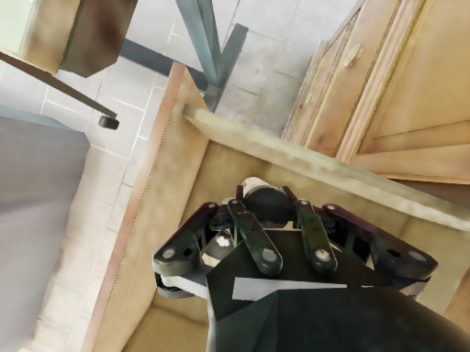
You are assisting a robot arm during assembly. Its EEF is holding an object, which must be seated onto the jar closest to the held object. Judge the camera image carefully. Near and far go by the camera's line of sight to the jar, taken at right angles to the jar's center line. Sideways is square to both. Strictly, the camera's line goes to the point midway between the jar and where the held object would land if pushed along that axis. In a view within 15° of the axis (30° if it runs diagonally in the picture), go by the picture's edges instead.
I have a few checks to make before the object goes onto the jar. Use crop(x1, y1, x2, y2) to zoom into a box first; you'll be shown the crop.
crop(220, 160, 320, 260)
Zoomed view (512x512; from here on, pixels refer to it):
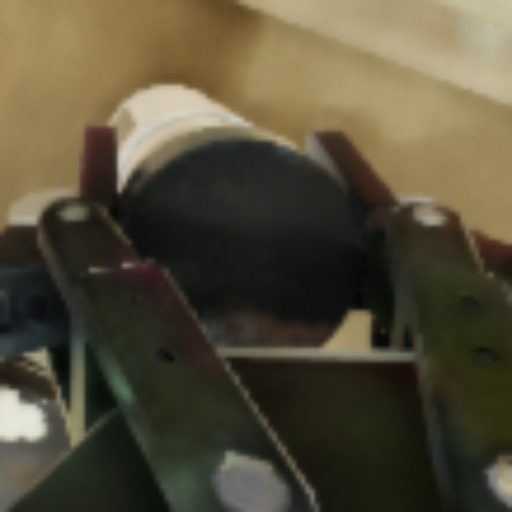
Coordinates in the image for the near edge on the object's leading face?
(165,141)
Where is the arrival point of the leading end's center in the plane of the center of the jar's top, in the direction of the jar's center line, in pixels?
(207,210)
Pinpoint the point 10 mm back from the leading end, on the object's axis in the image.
(236,258)
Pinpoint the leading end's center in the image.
(224,238)
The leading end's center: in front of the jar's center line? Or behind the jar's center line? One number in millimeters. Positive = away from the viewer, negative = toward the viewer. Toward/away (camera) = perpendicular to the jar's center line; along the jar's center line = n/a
0
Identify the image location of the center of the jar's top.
(209,211)
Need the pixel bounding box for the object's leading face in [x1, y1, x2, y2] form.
[109, 125, 340, 347]
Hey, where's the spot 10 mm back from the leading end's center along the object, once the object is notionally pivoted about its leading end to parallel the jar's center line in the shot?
(234,254)
